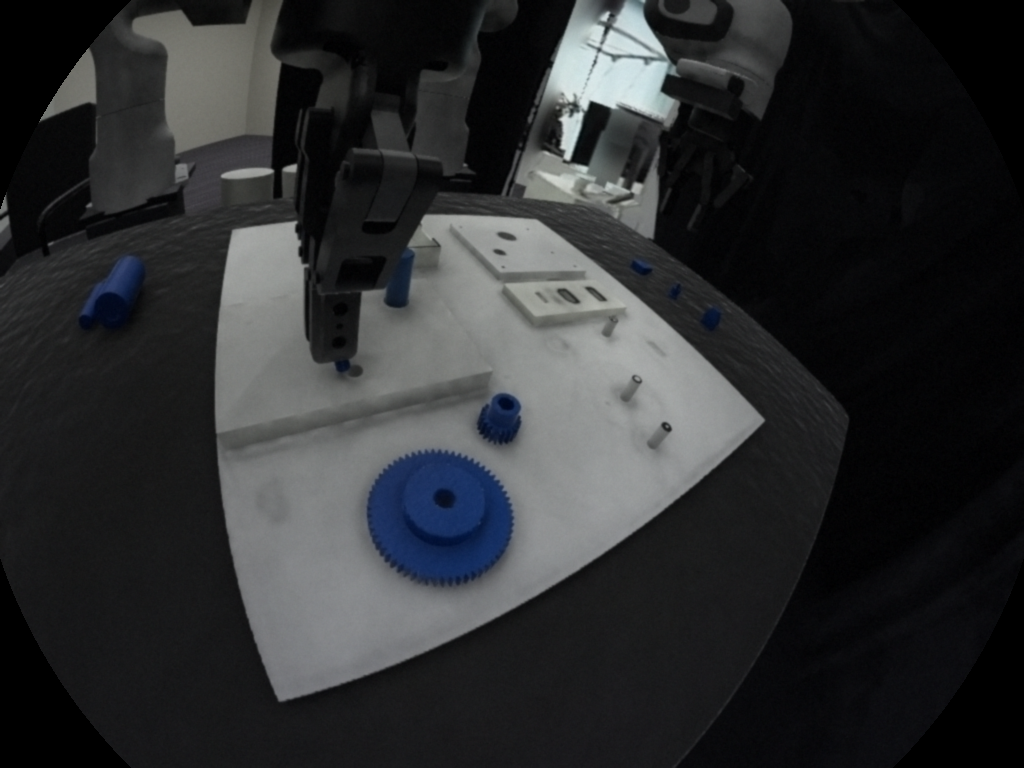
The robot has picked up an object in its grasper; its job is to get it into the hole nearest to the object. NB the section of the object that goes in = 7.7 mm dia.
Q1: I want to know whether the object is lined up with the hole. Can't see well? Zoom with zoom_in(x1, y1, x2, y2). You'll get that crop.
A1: zoom_in(260, 330, 360, 430)
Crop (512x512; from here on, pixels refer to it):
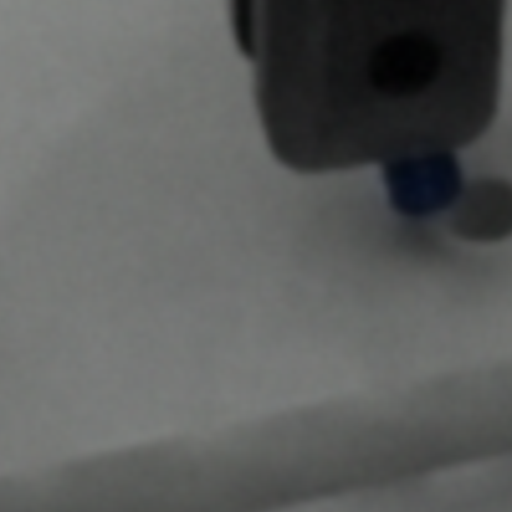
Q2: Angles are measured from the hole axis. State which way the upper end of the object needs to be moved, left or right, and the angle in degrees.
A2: Right, 11 degrees
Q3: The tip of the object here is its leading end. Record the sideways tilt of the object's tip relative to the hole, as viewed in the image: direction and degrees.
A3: Right, 11°
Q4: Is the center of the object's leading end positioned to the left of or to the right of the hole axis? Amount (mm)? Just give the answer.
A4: 5.8 mm left
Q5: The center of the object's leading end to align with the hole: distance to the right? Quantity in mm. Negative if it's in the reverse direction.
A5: +5.8
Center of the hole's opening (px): (484, 208)
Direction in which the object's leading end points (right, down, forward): [-0.06, 0.73, 0.68]
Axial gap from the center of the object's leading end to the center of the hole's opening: 1.3 mm
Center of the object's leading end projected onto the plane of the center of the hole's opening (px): (428, 202)
